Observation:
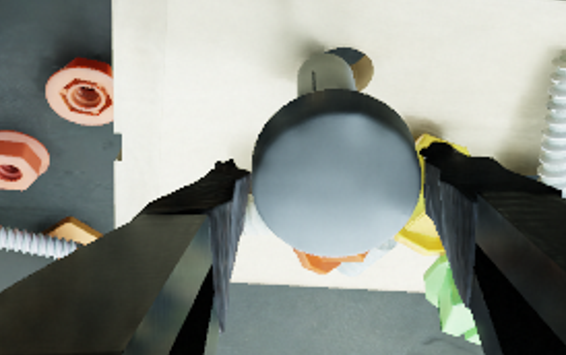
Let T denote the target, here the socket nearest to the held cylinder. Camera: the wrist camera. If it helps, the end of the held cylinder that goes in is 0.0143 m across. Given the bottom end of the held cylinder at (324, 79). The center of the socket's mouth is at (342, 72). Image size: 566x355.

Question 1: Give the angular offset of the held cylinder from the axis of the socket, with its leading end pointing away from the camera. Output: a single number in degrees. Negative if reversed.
19

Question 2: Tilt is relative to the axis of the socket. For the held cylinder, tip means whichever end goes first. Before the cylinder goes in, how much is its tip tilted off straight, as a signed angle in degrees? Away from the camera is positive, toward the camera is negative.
+19°

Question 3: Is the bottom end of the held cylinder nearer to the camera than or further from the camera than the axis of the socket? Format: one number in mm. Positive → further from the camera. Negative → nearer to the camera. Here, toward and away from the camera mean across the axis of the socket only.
-1.9
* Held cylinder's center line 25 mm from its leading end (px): (329, 122)
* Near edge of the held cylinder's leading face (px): (321, 52)
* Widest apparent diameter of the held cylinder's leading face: 57 px
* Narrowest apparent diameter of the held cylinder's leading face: 53 px
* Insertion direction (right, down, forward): [-0.08, -0.75, 0.66]
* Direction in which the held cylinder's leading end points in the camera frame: [-0.07, -0.50, 0.87]
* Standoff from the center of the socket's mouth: 4.1 mm
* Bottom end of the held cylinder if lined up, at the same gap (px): (343, 83)
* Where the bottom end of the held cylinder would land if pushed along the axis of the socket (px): (323, 68)
